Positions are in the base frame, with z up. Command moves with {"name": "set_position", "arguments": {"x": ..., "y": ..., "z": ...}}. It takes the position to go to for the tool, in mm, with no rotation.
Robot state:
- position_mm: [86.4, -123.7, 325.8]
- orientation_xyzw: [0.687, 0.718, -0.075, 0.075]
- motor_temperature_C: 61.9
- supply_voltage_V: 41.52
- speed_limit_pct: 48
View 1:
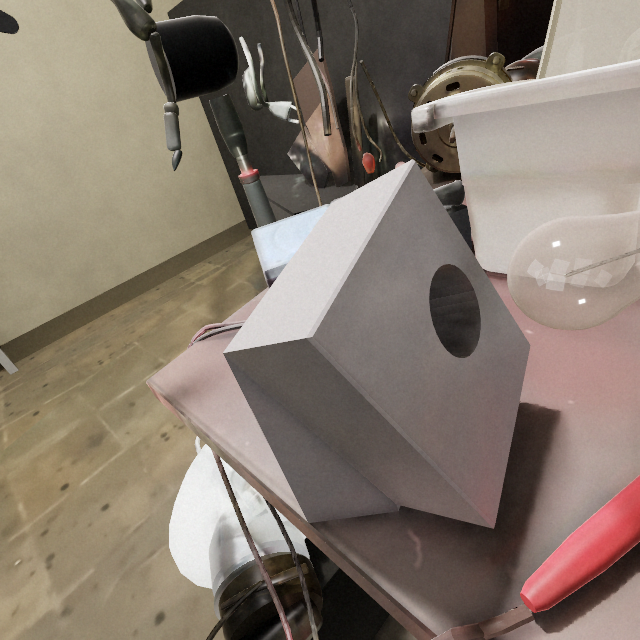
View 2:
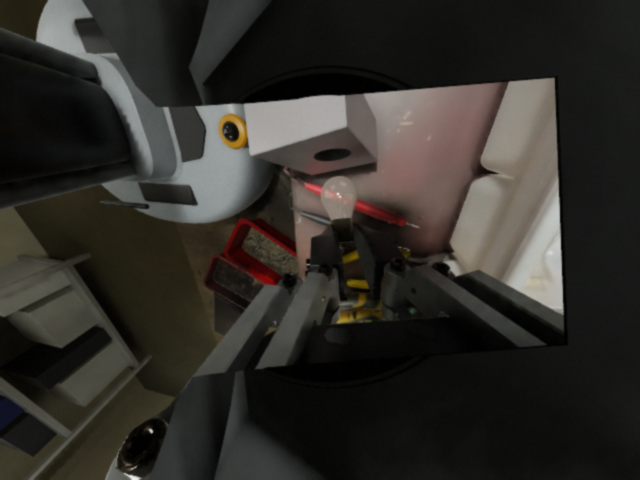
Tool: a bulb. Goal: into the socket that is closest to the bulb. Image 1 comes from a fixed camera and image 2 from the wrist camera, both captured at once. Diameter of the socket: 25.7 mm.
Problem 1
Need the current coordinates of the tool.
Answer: [86.4, -123.7, 325.8]

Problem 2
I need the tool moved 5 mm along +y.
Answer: {"name": "set_position", "arguments": {"x": 86.4, "y": -118.7, "z": 325.8}}
